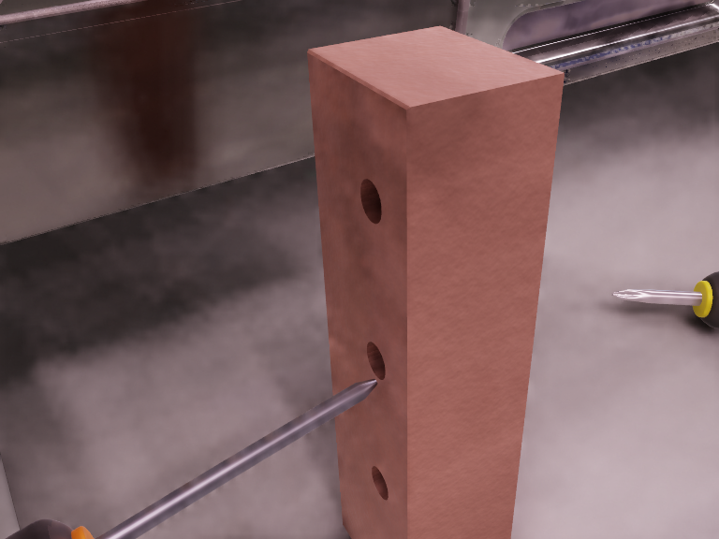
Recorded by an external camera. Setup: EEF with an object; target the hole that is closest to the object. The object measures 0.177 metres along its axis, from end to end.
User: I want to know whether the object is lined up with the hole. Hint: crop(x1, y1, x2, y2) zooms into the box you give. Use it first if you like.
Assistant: crop(240, 290, 410, 460)
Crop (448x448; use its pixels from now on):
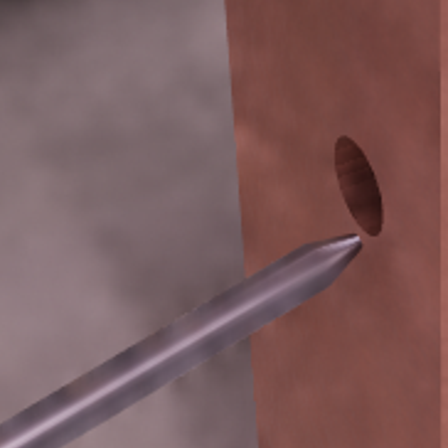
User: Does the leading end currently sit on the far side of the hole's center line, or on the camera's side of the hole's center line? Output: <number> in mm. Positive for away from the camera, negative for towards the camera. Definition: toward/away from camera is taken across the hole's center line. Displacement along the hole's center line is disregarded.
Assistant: -1
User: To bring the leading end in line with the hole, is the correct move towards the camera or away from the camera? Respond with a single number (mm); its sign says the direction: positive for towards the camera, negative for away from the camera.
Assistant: -1
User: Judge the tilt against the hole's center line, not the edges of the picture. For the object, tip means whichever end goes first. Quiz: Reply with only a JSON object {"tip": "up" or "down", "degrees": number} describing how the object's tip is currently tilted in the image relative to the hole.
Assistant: {"tip": "up", "degrees": 10}
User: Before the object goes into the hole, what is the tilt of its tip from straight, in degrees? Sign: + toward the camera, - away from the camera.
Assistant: +5°
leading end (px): (358, 240)
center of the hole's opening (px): (358, 186)
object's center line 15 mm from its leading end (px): (215, 327)
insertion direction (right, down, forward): [0.89, -0.27, 0.37]
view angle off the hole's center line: 69°
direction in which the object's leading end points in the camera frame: [0.83, -0.46, 0.31]
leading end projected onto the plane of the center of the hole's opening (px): (380, 231)
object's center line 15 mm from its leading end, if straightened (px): (205, 297)
